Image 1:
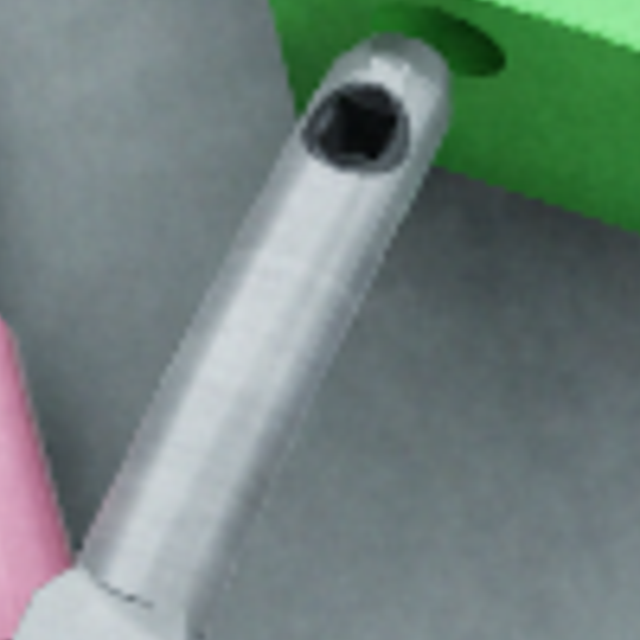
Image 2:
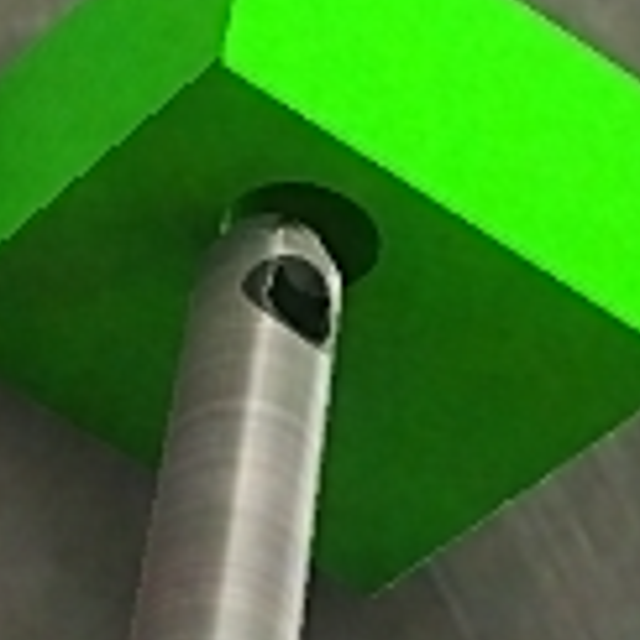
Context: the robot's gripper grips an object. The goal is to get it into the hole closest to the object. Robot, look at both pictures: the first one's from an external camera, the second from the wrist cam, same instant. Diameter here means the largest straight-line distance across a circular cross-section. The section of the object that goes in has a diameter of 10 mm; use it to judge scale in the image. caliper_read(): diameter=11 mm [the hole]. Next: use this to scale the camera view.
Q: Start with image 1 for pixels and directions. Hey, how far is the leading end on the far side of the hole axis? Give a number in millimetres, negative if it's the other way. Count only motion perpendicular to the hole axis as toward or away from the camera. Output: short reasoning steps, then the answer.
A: Image 1: leading end at (410, 59), hole at (437, 40)
Image 2: leading end at (272, 252), hole at (301, 238)
Let g be the gap along the axis, d the offset away from image 1's camera, and s the offset to the right in image 1
s ≈ -1.3 mm
In image 1 it looks 2.1 mm out along the axis: 0.92 g + 0.4 d = 2.1
In image 2 it looks -1.8 mm across the axis (right is positive): -0.66 d + 0.75 s = -1.8
Solving: g = 1.7 mm, d = 1.2 mm
Answer: +1.2

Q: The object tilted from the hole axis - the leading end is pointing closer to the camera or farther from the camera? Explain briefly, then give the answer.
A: If it were straight, the object would be seen about 67° from end-on
It's seen about 60° from end-on
Its tail end leans 67 - 60 = 7° closer to the camera, so its leading end points farther from the camera
Answer: Farther

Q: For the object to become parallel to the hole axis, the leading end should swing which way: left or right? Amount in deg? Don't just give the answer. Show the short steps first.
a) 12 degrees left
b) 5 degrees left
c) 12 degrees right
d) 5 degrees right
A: Leading end at (410, 59)
30 mm back along its center line: (233, 399)
If it were straight, that would be at (267, 425)
The difference has a component of 39.0 px left
At about 14.09 px/mm, that's 39.0 / 14.09 = 2.8 mm
Its tail end leans asin(2.8 / 30) = 5° that way, so its leading end points right
Answer: b
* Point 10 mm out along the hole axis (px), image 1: (390, 155)
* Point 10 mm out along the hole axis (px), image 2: (282, 348)
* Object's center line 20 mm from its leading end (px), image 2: (243, 448)
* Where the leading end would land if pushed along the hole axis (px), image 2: (275, 233)
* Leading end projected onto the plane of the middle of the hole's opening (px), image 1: (418, 39)
